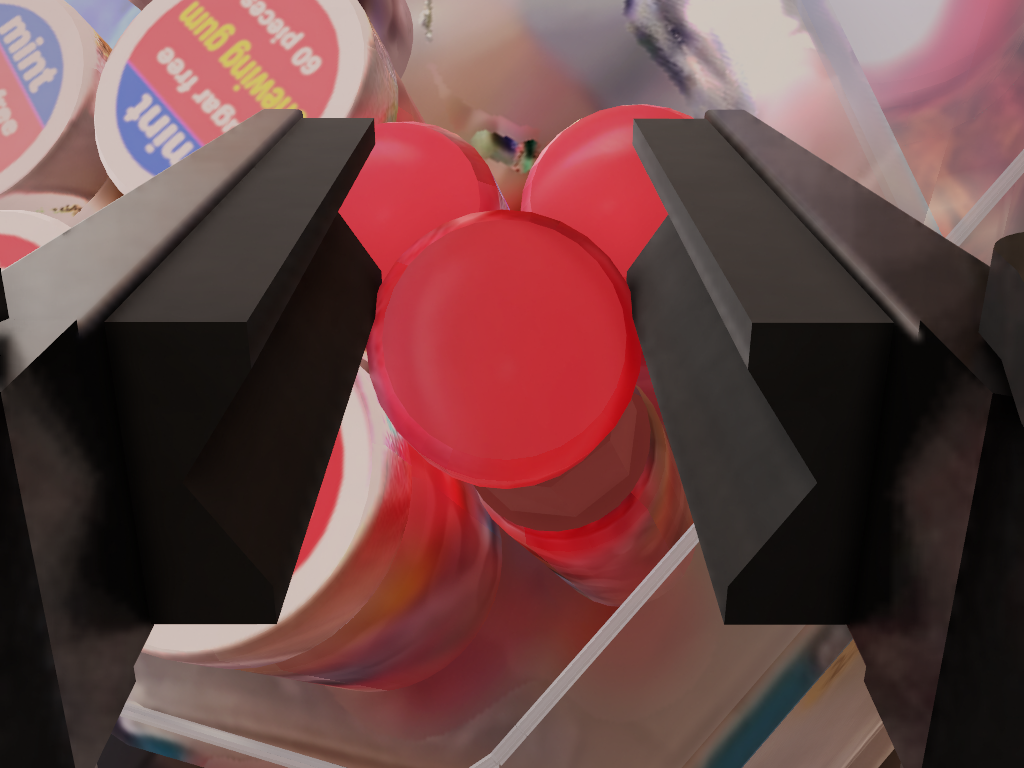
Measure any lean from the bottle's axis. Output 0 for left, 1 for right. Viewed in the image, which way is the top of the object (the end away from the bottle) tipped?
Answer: 1

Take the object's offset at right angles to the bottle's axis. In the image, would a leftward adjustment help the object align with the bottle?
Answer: No

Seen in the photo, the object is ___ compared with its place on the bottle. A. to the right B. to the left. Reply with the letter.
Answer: B

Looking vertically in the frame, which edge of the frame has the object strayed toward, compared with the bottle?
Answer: The top edge

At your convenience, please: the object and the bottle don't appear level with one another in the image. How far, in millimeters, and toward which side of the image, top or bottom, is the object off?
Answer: Toward the top, 1.7 mm

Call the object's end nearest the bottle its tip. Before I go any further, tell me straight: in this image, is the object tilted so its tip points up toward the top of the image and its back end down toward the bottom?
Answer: Yes

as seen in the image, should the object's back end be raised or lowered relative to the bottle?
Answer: it should be raised.

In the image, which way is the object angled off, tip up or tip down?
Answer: Tip up
